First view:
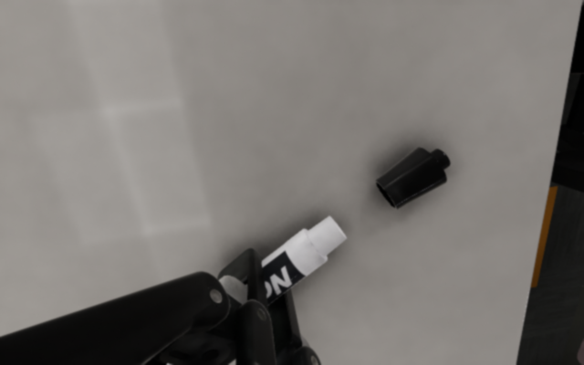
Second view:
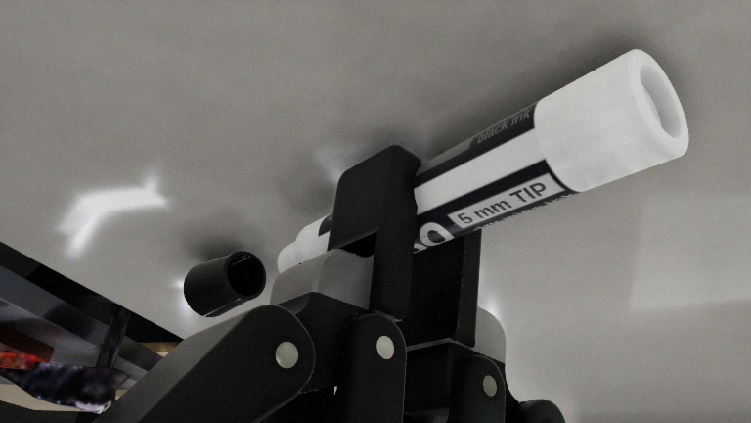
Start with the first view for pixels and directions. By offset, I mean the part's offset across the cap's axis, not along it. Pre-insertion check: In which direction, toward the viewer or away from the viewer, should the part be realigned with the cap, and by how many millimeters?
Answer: Away from the viewer, 3 mm
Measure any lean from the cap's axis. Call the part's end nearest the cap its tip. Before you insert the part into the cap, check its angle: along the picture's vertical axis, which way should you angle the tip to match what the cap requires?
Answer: Down
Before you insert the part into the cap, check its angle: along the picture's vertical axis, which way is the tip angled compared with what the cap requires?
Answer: Up
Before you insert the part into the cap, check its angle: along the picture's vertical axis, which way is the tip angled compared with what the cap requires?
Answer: Up
